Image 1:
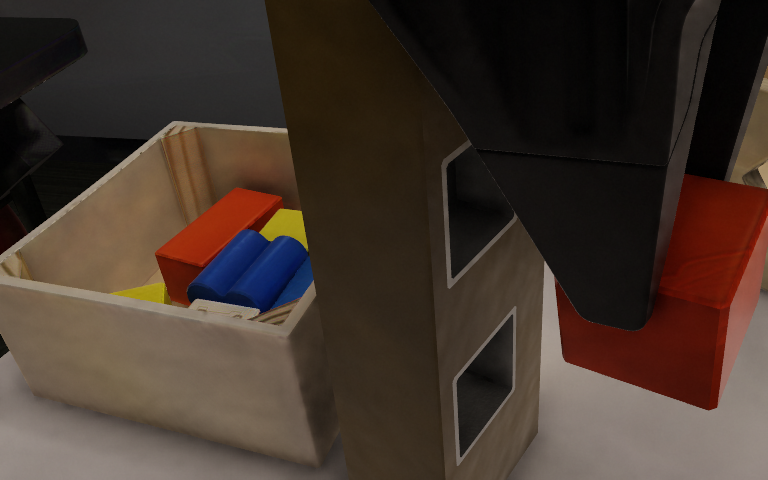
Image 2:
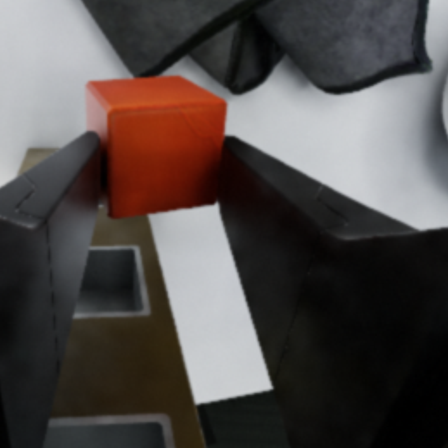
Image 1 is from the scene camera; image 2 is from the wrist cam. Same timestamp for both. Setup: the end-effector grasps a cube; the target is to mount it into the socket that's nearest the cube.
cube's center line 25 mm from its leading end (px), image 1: (722, 296)
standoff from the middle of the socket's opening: 32.3 mm
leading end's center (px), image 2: (147, 187)
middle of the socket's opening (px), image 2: (88, 277)
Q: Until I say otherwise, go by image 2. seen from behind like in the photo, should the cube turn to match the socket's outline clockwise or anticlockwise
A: clockwise
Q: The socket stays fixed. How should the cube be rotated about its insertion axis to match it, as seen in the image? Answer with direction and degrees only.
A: clockwise 12 degrees
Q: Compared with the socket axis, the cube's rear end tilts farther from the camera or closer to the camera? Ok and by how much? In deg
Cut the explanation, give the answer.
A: closer, 2 degrees
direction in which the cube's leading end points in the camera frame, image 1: [-0.81, -0.23, 0.54]
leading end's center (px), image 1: (586, 261)
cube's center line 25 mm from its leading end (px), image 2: (150, 103)
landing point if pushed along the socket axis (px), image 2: (144, 281)
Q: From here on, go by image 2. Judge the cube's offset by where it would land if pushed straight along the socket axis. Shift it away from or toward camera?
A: Away
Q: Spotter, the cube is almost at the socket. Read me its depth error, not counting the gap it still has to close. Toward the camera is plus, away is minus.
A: +1.4 mm
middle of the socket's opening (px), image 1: (483, 193)
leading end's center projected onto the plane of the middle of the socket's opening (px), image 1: (444, 220)
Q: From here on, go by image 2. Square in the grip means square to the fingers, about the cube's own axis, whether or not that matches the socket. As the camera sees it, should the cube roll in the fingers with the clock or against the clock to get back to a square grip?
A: with the clock
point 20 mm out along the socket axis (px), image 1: (563, 214)
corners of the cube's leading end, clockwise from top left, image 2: (87, 172), (177, 162), (218, 206), (108, 221)
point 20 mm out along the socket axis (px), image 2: (87, 222)
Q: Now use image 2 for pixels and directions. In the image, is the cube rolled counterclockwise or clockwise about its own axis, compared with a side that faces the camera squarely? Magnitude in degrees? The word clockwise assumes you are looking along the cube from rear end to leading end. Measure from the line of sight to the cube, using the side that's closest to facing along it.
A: counterclockwise, 19 degrees
